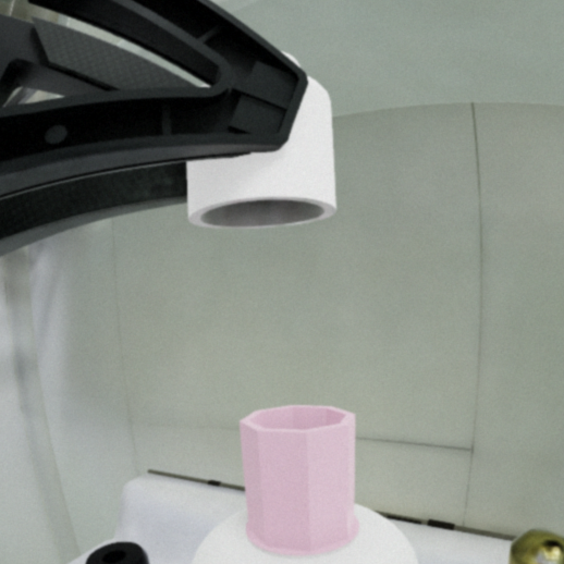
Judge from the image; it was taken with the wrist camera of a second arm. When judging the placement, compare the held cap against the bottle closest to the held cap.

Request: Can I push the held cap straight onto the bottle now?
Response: Not yet. Move the held cap 4.3 mm right and 5.3 mm toward the camera. Then push it straight on.

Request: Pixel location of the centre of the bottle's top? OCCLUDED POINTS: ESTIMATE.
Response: (297, 416)

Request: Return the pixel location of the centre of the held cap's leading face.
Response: (262, 214)

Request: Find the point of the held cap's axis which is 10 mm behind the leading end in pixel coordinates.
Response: (260, 160)

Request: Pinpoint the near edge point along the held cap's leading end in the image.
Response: (259, 197)

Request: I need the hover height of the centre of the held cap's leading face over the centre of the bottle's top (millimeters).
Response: 33.5 mm

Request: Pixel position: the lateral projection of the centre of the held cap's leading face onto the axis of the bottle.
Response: (289, 205)

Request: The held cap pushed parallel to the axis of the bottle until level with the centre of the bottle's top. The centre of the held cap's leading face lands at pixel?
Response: (270, 411)
